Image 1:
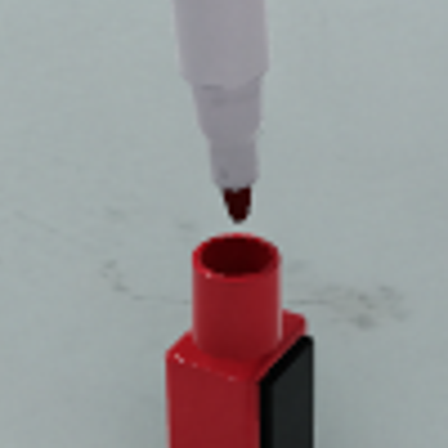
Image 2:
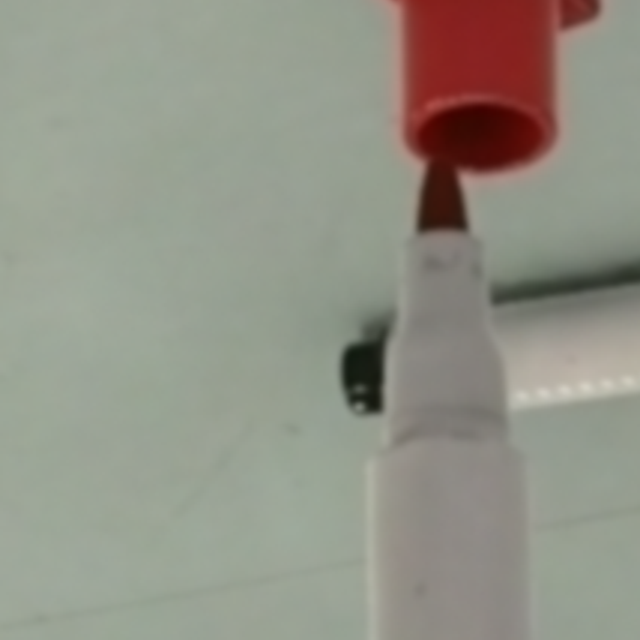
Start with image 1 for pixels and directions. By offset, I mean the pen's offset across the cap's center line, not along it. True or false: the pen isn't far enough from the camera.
False

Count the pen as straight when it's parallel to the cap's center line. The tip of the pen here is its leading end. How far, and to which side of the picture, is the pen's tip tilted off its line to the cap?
3.9° to the right

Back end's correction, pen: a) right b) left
a

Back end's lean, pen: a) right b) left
b

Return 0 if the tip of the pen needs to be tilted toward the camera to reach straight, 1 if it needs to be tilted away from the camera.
0

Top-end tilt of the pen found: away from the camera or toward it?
The top end is tilted 3.2° toward the camera.
